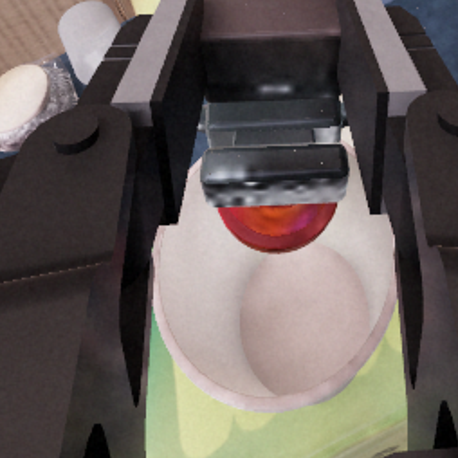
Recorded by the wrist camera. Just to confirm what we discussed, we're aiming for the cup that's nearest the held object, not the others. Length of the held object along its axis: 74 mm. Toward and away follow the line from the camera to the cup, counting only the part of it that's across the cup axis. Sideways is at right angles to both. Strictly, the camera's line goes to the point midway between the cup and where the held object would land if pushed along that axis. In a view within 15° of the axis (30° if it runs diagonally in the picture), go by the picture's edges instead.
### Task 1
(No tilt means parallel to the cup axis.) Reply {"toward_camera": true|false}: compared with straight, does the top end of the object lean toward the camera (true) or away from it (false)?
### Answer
{"toward_camera": true}
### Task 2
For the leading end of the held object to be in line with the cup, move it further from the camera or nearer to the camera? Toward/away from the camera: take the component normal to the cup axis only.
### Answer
nearer
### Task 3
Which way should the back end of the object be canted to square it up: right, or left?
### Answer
It should be canted left.
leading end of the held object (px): (277,186)
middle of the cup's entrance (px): (274,238)
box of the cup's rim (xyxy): [160, 129, 392, 395]
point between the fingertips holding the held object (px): (271,43)
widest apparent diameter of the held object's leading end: 127 px
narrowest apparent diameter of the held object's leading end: 121 px
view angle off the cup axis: 21 degrees
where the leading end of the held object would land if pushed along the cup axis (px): (282,199)
